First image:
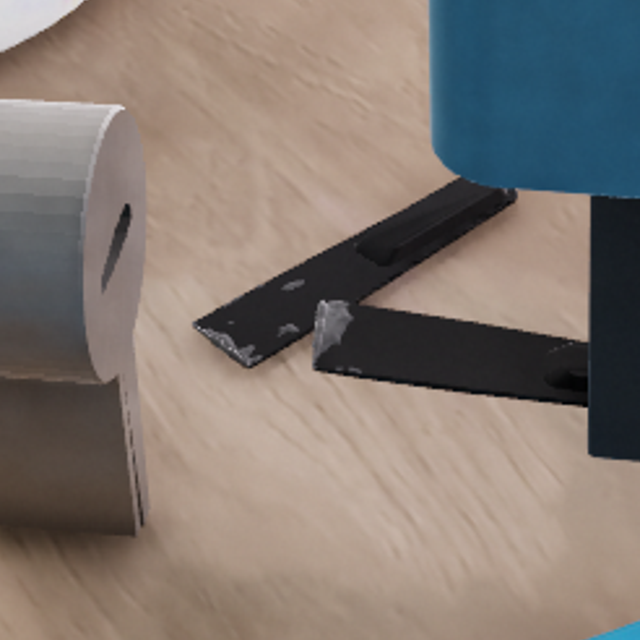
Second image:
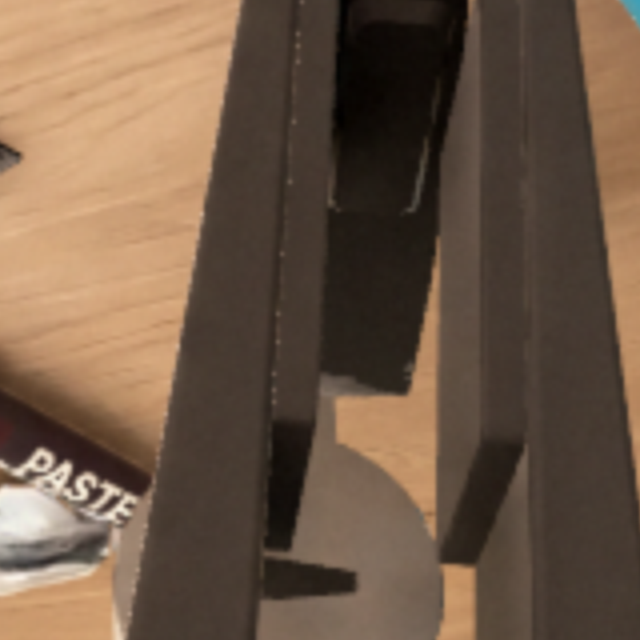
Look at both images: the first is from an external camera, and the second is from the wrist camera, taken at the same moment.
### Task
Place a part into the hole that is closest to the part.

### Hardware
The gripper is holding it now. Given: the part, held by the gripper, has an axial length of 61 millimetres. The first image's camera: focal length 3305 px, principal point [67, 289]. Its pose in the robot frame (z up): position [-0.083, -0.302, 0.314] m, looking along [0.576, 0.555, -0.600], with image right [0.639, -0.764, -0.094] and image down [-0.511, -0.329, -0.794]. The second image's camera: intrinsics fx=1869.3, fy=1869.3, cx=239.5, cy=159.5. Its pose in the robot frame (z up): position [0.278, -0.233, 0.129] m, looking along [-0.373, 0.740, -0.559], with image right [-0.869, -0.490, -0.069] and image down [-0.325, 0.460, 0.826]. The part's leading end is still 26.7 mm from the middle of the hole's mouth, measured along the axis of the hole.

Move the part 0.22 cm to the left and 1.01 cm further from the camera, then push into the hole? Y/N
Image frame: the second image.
No. That move goes the wrong way. Tilt the part's back end 5.1° nearer to the camera, pivoting on its leading end. Shift the part 0.22 cm to the left and 1.01 cm nearer to the camera. Then slide it straight in.
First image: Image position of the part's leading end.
[310, 331]
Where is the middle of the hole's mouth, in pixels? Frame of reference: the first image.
[116, 245]
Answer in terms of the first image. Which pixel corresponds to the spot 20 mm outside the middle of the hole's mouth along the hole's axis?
[261, 254]
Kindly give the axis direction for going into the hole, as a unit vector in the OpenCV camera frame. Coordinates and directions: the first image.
[-0.97, -0.07, 0.24]
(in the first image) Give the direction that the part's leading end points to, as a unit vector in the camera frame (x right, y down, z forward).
[-0.97, -0.14, 0.19]
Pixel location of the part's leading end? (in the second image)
[334, 396]
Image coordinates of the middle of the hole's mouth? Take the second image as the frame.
[279, 579]
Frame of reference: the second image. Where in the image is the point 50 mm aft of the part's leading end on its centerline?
[393, 77]
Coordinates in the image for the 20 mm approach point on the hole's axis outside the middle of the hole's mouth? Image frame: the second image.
[292, 507]
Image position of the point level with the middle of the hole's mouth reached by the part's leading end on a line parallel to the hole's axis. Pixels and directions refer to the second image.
[313, 501]
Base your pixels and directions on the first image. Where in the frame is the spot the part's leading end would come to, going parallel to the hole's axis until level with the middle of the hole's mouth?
[116, 318]
